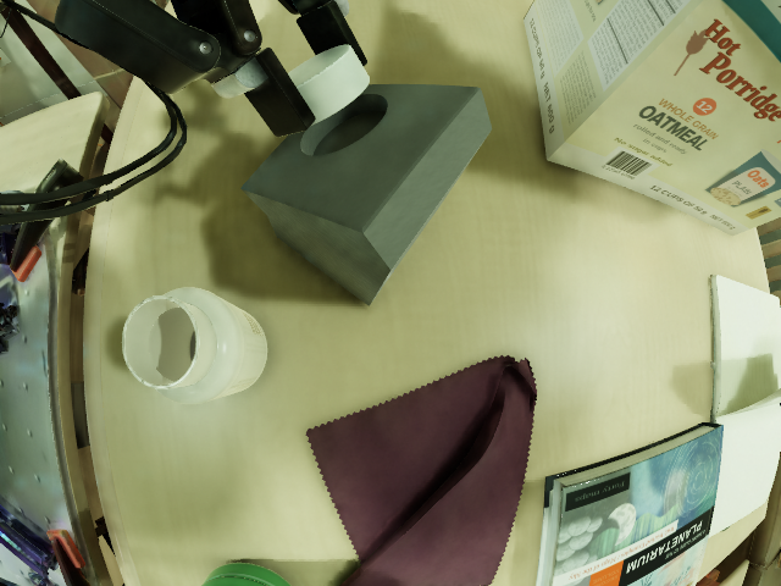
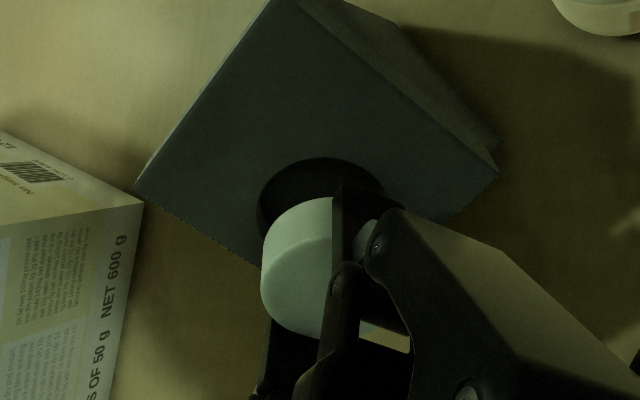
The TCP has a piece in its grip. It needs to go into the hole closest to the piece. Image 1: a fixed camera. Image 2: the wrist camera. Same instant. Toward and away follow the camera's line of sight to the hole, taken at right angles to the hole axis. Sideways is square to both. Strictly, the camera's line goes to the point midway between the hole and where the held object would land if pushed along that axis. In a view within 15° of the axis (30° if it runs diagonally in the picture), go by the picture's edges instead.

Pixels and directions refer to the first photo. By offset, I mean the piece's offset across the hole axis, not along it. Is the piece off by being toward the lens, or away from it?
Away from the lens, 7 mm.
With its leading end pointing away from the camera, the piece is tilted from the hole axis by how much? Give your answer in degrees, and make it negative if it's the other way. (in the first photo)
-5.2
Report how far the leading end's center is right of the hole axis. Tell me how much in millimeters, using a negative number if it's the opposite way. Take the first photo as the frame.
-1
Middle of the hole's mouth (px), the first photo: (342, 122)
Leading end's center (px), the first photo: (327, 100)
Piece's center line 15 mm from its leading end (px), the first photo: (310, 75)
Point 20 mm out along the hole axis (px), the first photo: (320, 88)
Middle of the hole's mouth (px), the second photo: (323, 217)
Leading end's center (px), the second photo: (331, 251)
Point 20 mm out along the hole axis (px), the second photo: (322, 253)
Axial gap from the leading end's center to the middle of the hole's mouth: 11 mm
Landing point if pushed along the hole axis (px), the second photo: (331, 233)
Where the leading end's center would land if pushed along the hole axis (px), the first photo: (338, 117)
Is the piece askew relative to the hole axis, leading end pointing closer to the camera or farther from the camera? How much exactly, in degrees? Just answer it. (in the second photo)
Closer, 4.7 degrees
